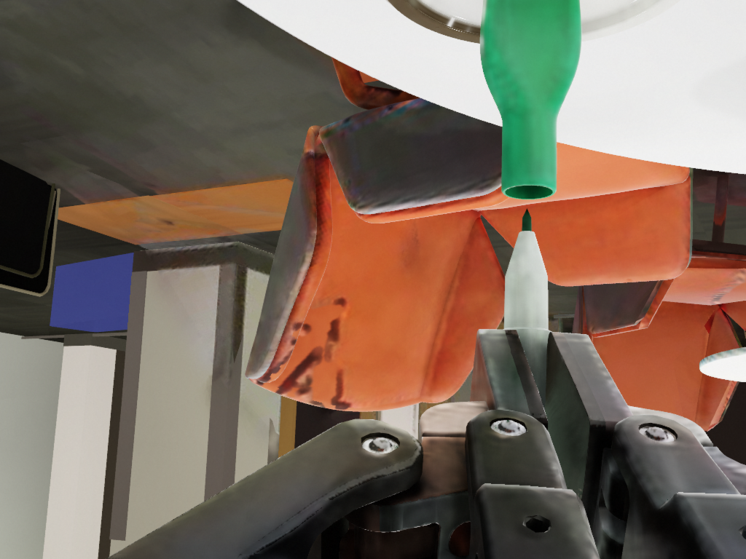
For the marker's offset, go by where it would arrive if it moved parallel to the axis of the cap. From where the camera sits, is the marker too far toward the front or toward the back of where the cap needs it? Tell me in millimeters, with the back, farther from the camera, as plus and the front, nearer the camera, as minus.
+2 mm
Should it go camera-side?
Yes.
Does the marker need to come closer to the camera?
Yes.
